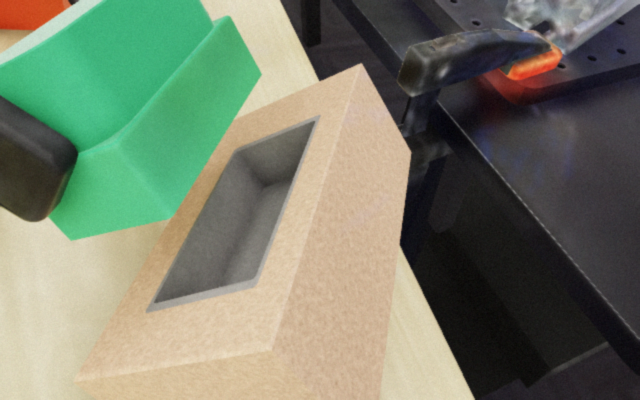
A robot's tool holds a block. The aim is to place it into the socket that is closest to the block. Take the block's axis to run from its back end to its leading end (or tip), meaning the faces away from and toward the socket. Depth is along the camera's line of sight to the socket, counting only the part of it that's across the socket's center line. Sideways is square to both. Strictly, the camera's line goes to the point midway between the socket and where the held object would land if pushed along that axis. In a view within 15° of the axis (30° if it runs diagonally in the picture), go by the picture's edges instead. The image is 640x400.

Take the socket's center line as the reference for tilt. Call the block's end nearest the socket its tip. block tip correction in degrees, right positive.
4.8
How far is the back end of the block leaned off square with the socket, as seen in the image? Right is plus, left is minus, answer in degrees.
4.8°
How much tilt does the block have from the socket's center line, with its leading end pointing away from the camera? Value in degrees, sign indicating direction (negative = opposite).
3.5
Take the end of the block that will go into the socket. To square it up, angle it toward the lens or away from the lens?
Toward the lens
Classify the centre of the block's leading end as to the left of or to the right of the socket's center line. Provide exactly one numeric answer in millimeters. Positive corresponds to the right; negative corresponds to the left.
-4.1
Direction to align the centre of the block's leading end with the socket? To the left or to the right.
right
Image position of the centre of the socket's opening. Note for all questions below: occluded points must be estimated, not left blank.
[243, 202]
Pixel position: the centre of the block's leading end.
[177, 147]
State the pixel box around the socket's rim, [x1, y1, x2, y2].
[152, 119, 316, 304]
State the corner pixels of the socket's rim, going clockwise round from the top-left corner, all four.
[235, 152], [316, 119], [254, 278], [152, 304]
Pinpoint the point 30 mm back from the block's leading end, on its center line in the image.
[104, 44]
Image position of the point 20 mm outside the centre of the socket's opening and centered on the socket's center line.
[199, 148]
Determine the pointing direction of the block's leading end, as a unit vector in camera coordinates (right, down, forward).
[0.41, 0.74, 0.53]
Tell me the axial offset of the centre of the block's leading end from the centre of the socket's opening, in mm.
23.5 mm
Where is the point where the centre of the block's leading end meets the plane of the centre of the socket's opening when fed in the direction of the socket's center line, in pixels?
[230, 209]
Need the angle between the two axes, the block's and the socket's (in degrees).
5.9°
